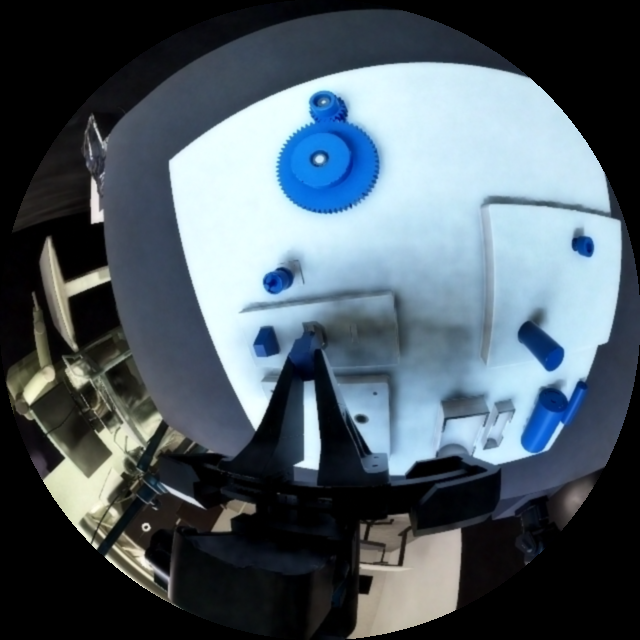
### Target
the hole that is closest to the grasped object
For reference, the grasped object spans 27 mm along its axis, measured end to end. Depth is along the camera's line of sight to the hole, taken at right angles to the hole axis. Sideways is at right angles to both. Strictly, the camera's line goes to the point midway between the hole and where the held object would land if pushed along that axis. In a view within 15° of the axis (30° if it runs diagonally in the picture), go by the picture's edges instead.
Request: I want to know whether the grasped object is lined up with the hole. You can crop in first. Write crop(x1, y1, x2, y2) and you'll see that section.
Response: crop(270, 290, 370, 390)
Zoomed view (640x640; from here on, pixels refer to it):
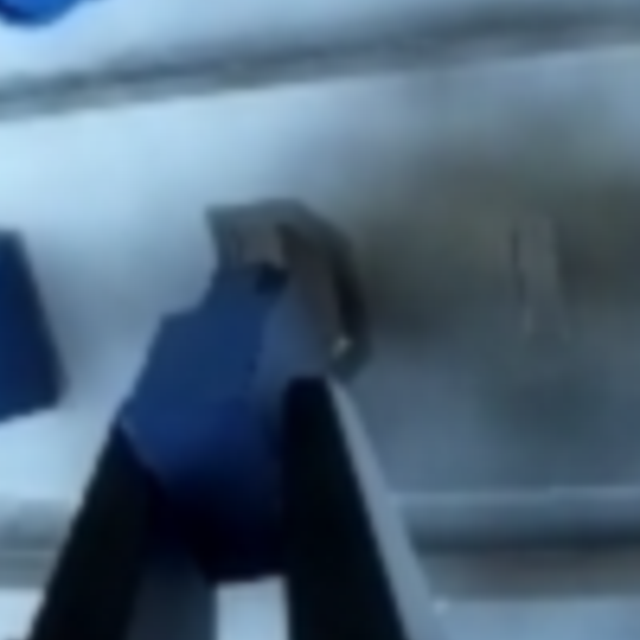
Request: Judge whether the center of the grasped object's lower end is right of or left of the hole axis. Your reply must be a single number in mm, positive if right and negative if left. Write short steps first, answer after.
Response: Leading end at (275, 328), hole at (293, 301)
Gap along the axis ≈ 6.7 mm
Pushed straight in, it lands at (294, 299)
Its miss has a component of 0.0 px left
Scale that way ≈ 9.25 px/mm
Offset = 0.0 / 9.25 = 0.0 mm
=> 0.0
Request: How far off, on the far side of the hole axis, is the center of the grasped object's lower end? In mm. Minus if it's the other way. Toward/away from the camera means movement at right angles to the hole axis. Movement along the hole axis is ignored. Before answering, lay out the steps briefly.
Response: Leading end at (275, 328), hole at (293, 301)
Gap along the axis ≈ 6.7 mm
Pushed straight in, it lands at (294, 299)
Its miss has a component of 2.5 px towards the camera
Scale that way ≈ 7.79 px/mm
Offset = 2.5 / 7.79 = 0.3 mm
=> -0.3
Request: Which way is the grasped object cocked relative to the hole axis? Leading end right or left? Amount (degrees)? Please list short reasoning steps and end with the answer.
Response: Leading end at (275, 328)
20 mm back along its center line: (240, 450)
If it were straight, that would be at (209, 428)
The difference has a component of 37.2 px right
At about 10.81 px/mm, that's 37.2 / 10.81 = 3.4 mm
Its tail end leans asin(3.4 / 20) = 10° that way, so its leading end points left
=> Left, 10°
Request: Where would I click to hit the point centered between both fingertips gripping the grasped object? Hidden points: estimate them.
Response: (230, 399)
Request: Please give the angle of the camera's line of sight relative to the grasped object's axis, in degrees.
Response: 36°
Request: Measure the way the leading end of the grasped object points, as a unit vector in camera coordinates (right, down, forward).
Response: [0.14, -0.48, 0.86]
